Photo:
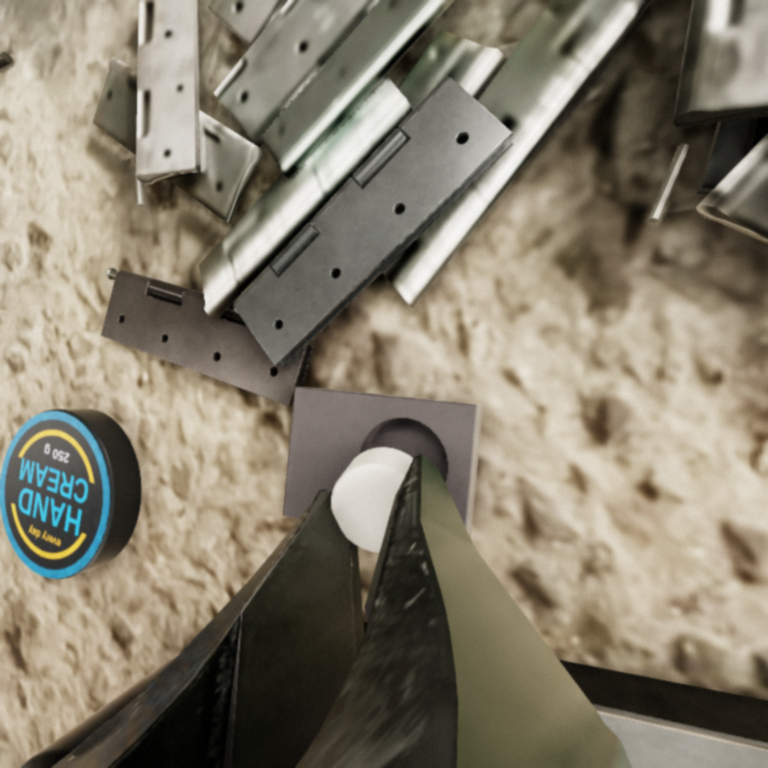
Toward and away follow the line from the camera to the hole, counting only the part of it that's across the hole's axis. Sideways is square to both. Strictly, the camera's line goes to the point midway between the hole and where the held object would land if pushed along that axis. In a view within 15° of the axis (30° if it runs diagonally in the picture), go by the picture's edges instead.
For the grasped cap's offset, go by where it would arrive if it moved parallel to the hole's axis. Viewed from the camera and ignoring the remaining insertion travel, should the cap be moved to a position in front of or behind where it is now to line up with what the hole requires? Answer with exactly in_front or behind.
in_front

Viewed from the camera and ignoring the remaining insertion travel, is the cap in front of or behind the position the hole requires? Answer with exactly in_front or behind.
behind

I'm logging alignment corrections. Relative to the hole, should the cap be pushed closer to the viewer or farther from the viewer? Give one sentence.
It should be pushed closer to the viewer.

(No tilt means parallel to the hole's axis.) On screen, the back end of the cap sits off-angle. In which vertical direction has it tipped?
Down

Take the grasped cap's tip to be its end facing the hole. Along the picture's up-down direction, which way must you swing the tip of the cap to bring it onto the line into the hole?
Downward

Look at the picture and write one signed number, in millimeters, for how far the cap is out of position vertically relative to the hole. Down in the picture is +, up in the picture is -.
+4.4 mm
